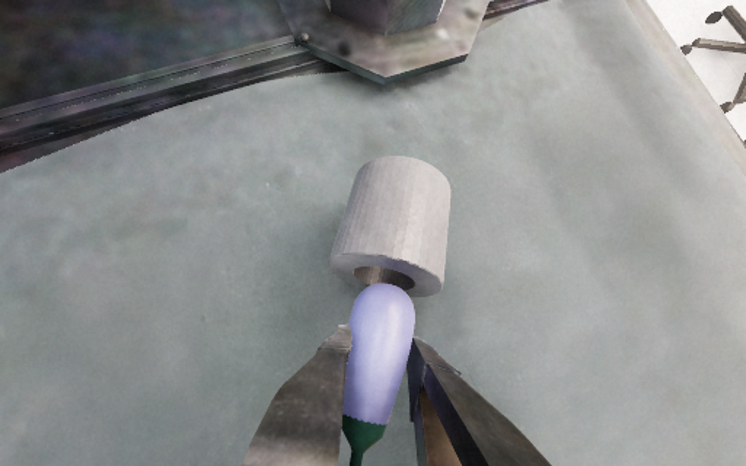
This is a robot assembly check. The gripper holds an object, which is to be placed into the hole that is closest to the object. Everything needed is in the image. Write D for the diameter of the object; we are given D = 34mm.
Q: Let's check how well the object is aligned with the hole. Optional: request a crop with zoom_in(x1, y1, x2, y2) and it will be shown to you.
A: zoom_in(230, 156, 540, 466)
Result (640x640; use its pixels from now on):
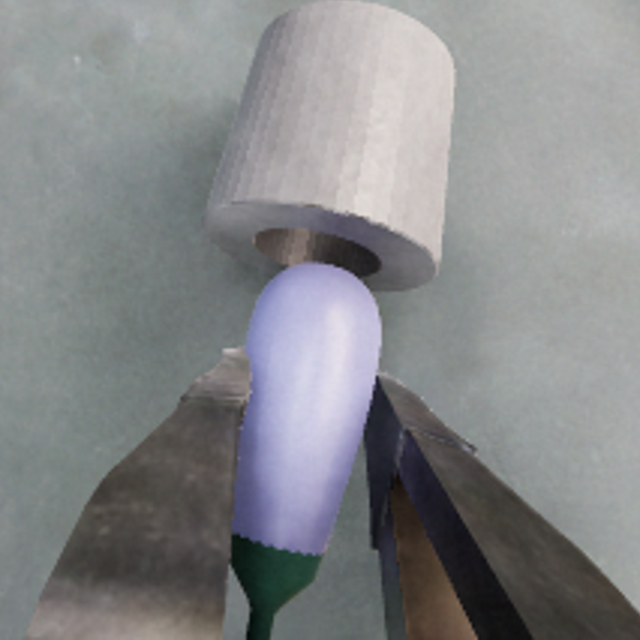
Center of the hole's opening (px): (316, 254)
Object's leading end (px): (326, 267)
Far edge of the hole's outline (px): (313, 273)
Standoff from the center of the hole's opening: 2 mm
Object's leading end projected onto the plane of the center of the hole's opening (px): (327, 259)
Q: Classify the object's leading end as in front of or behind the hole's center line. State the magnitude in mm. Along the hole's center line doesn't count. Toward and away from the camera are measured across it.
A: Can't tell exactly from this view: probably between 2 mm in front and 10 mm behind. A closer look or another angle would help.
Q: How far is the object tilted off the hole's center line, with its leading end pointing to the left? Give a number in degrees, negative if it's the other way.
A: 0
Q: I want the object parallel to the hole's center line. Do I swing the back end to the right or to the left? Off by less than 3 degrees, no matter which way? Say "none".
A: none
